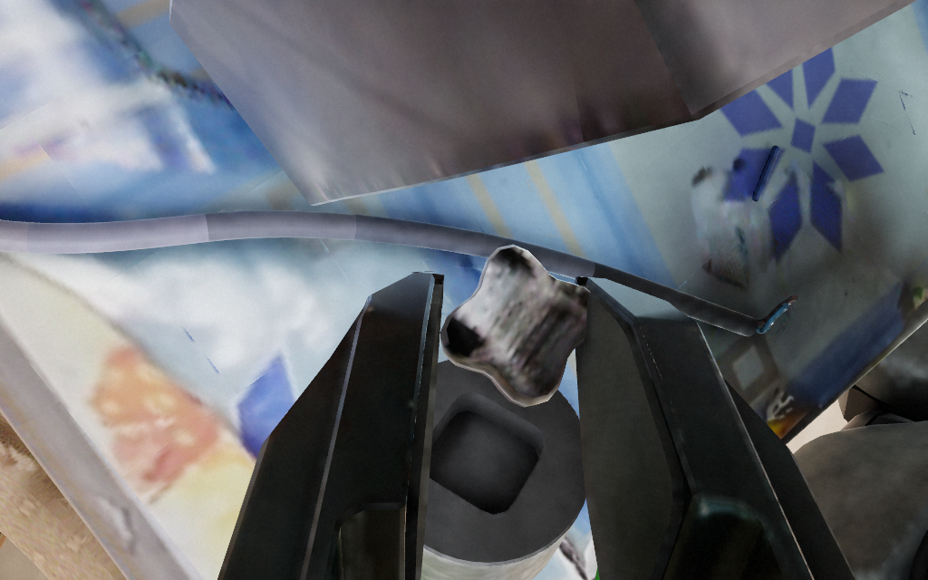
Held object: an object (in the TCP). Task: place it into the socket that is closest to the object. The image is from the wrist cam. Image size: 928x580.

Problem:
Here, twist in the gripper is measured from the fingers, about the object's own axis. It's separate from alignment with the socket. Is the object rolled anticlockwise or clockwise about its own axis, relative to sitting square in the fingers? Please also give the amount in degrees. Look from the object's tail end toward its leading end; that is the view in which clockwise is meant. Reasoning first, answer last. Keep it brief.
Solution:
Across its leading end, its midline runs from [465, 300] to [564, 366]
Square in the fingers, that would run from [455, 330] to [573, 336]
So it's rolled about 31° clockwise
=> Clockwise, 31°
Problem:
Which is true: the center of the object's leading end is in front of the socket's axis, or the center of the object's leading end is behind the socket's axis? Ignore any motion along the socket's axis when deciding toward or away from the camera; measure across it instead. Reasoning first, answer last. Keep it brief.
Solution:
Leading end at [514, 333], socket at [482, 449]
Gap along the axis ≈ 28.1 mm
Pushed straight in, it lands at [493, 415]
Its miss has a component of 36.3 px away from the viewer
Scale that way ≈ 4.97 px/mm
Offset = 36.3 / 4.97 = 7.3 mm
=> Behind
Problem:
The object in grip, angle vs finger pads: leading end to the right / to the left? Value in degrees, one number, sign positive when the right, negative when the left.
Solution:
-1
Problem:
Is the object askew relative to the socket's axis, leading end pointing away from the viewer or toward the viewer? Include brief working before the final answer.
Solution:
Leading end at [514, 333]
10 mm back along its center line: [521, 323]
If it were straight, that would be at [524, 295]
The difference has a component of 23.8 px toward the viewer
At about 5.67 px/mm, that's 23.8 / 5.67 = 4.2 mm
Its tail end leans asin(4.2 / 10) = 25° that way, so its leading end points away from the viewer
=> Away
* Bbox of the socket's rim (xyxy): [408, 384, 552, 523]
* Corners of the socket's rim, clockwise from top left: [465, 384], [552, 435], [501, 523], [408, 464]
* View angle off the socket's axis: 25°
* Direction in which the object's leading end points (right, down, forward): [-0.03, 0.20, 0.98]
